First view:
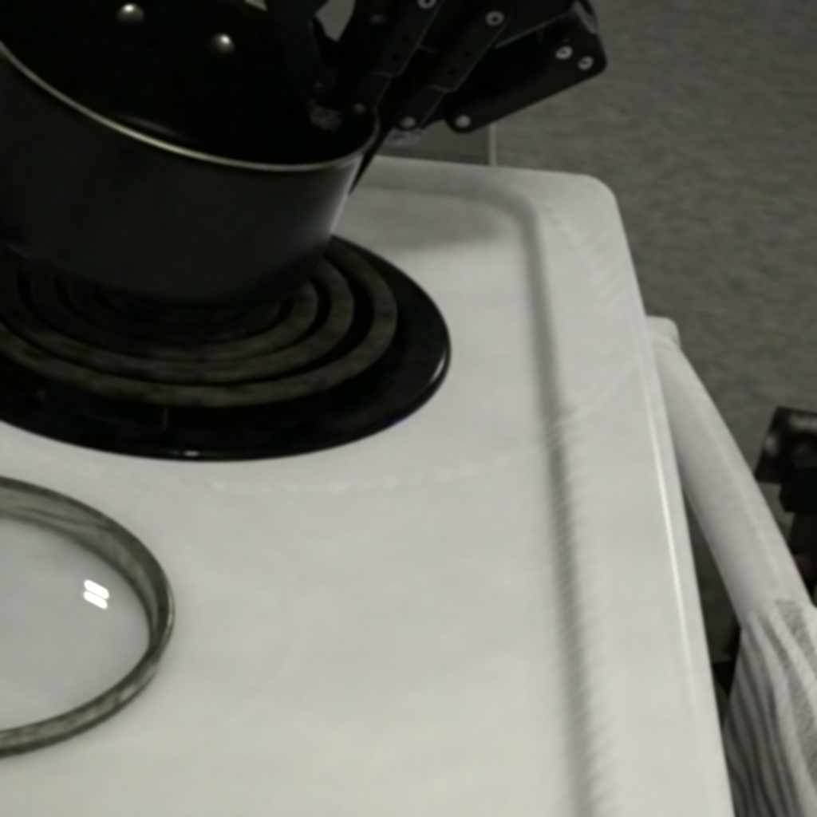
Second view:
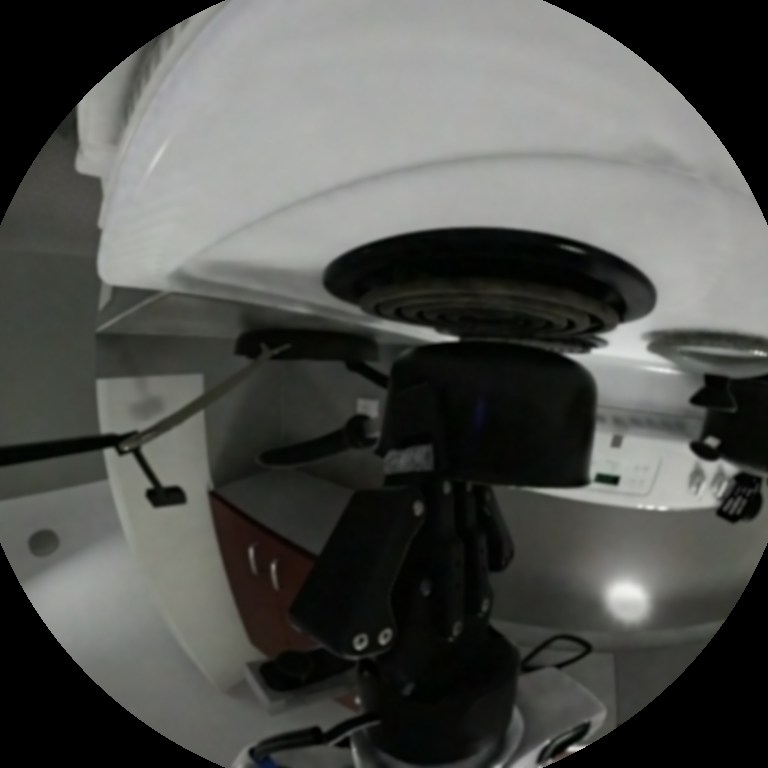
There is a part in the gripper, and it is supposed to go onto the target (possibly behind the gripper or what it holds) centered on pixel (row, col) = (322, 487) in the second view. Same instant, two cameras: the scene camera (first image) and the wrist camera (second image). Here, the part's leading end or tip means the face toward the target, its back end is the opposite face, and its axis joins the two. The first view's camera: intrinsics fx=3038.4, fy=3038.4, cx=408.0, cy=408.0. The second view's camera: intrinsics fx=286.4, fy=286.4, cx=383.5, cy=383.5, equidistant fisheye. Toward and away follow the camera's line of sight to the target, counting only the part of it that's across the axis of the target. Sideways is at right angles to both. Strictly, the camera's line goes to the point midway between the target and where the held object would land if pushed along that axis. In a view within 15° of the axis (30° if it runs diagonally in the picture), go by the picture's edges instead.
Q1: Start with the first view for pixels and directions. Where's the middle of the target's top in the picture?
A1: (170, 288)

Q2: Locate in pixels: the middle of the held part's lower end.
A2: (126, 216)

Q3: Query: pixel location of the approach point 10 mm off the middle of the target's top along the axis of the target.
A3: (172, 263)

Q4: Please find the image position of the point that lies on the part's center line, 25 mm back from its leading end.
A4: (148, 154)

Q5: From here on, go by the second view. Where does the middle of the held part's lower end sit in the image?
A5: (495, 369)

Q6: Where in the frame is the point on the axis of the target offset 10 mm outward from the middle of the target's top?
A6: (486, 338)

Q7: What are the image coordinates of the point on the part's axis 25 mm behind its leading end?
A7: (491, 407)

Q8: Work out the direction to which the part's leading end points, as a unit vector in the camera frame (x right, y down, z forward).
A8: [0.16, -0.98, 0.13]

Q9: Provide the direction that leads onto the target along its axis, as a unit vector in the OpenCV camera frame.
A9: [0.07, -0.99, -0.10]

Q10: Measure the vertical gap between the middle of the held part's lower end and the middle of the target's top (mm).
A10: 28

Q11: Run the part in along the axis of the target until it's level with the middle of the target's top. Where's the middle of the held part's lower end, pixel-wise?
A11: (498, 326)

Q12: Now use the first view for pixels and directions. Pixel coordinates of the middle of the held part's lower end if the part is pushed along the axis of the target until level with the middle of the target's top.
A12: (121, 290)

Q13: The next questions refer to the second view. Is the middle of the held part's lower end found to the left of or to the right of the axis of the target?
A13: Right

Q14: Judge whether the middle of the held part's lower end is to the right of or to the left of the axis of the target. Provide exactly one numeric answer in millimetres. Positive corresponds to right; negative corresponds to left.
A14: 7

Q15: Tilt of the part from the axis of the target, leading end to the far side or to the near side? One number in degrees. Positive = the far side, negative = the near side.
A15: 14

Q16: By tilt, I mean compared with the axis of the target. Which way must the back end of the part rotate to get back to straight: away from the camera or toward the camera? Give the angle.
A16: Away from the camera, 14°

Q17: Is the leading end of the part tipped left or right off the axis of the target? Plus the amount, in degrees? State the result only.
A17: 0°

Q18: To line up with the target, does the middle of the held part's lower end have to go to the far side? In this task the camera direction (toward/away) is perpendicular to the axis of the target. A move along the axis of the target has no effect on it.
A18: No

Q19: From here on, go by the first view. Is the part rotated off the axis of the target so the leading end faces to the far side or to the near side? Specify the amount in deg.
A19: 2° to the far side
